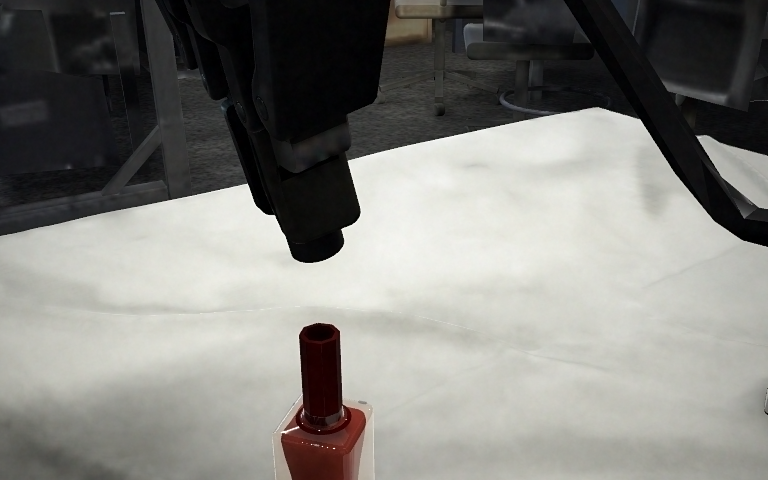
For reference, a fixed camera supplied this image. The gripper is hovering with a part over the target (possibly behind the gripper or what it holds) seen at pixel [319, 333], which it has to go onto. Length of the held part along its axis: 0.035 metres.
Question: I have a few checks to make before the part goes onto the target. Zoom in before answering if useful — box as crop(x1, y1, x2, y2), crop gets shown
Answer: crop(250, 200, 410, 360)
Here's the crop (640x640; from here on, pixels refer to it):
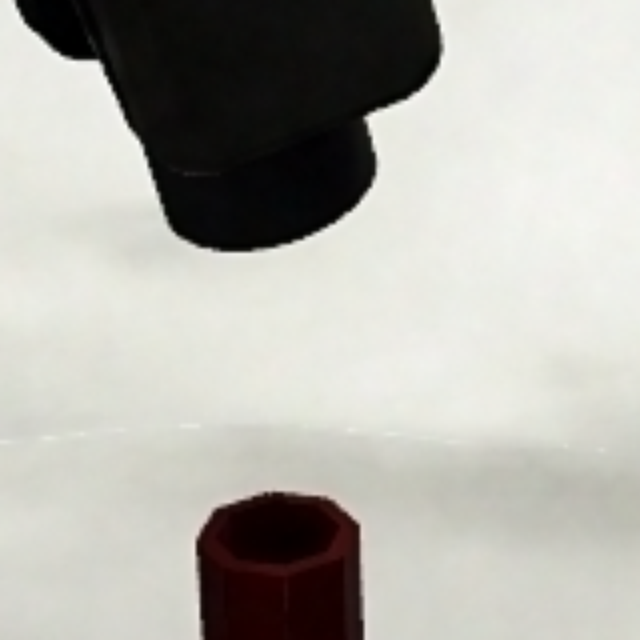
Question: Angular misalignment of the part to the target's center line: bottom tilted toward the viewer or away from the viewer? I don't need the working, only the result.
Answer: Away
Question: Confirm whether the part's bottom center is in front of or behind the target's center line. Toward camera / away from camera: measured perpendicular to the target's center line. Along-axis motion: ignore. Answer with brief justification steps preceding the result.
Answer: Bottom at (272, 189), target at (278, 532)
Gap along the axis ≈ 25.6 mm
Pushed straight on, it lands at (285, 478)
Its miss has a component of 53.3 px away from the viewer
Scale that way ≈ 6.48 px/mm
Offset = 53.3 / 6.48 = 8.2 mm
Answer: Behind
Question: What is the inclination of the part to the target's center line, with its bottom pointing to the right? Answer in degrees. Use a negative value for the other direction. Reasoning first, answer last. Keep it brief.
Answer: Bottom at (272, 189)
10 mm back along its center line: (239, 81)
If it were straight, that would be at (266, 69)
The difference has a component of 27.7 px to the left
At about 13.33 px/mm, that's 27.7 / 13.33 = 2.1 mm
Its back end leans asin(2.1 / 10) = 12° that way, so its bottom points to the right
Answer: 12
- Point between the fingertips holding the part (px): (228, 58)
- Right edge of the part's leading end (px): (378, 165)
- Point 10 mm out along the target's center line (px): (272, 419)
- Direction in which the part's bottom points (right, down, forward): [0.20, 0.82, 0.53]
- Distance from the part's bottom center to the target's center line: 8.3 mm
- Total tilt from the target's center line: 14°
